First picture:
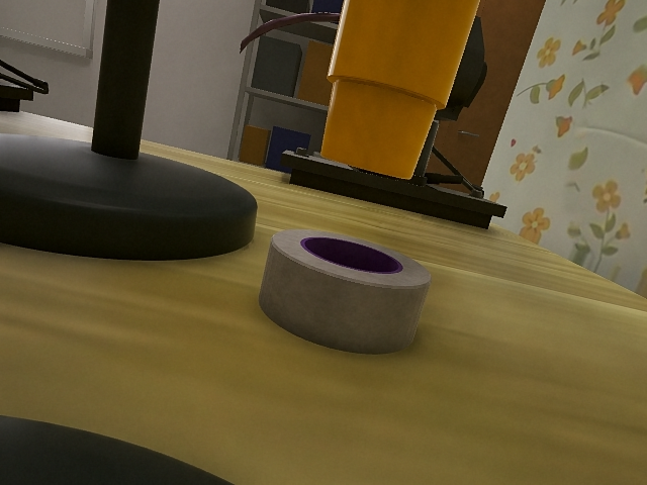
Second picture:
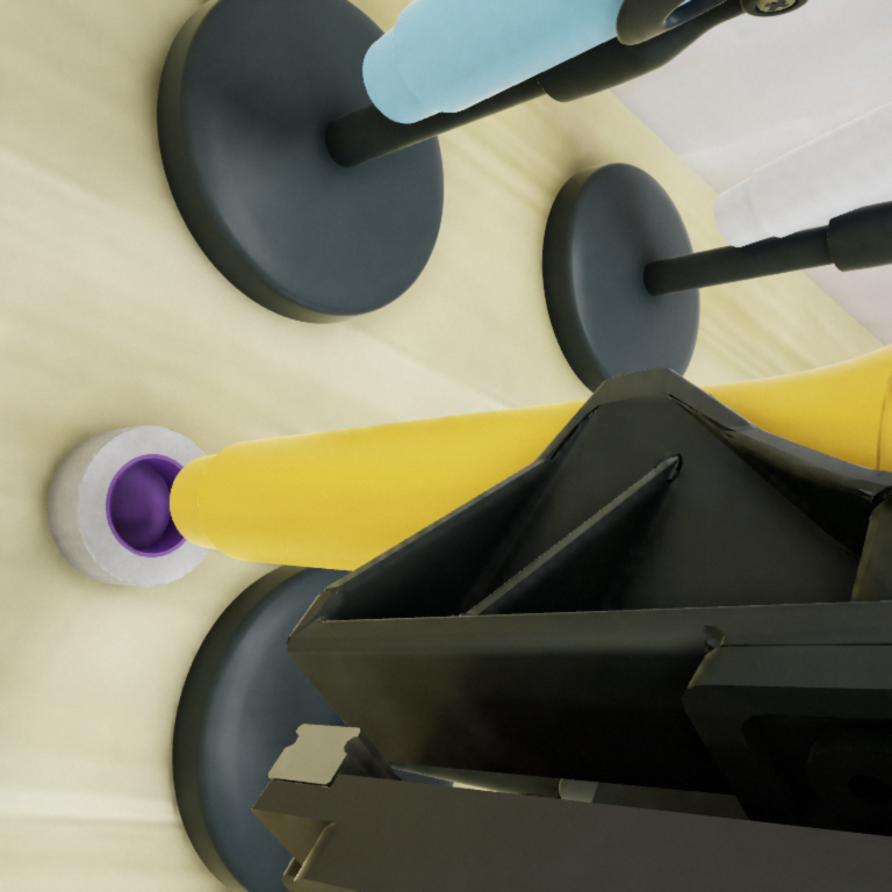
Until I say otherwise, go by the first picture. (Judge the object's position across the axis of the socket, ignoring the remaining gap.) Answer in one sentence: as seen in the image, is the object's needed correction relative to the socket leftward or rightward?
Its needed correction is rightward.

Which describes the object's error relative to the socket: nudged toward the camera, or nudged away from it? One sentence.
It's nudged toward the camera.

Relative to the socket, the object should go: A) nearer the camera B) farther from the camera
B
